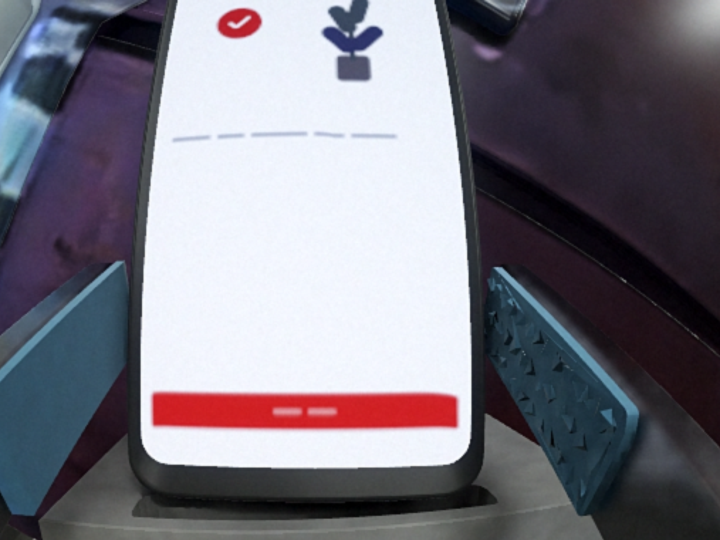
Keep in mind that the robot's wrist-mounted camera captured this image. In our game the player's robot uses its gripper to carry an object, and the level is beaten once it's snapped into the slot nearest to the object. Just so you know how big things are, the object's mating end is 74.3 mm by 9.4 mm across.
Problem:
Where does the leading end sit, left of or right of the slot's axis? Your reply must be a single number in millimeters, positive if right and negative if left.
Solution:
-2.6
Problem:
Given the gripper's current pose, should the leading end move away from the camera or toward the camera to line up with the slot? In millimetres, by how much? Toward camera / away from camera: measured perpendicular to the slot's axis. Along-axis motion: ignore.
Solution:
1.6 mm toward
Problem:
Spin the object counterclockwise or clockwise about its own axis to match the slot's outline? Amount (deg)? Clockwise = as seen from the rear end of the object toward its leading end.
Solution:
4.1° counterclockwise
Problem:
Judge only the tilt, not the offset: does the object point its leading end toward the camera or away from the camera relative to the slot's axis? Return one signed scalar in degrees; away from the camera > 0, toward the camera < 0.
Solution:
-9.7
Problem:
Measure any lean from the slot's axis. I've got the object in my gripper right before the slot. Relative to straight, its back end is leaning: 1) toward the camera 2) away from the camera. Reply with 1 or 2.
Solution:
2
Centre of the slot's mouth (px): (318, 506)
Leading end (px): (305, 498)
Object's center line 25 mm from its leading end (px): (305, 378)
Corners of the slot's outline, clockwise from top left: (143, 493), (480, 483), (500, 503), (128, 516)
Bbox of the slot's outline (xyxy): [128, 483, 500, 516]
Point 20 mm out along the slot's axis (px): (318, 413)
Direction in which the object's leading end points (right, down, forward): [0.00, 1.00, -0.06]
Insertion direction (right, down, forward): [0.01, 0.99, 0.11]
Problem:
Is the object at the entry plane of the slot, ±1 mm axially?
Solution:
Yes
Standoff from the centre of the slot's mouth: 1.0 mm
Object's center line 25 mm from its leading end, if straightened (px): (304, 381)
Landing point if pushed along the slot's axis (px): (305, 503)
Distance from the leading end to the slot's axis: 3.1 mm
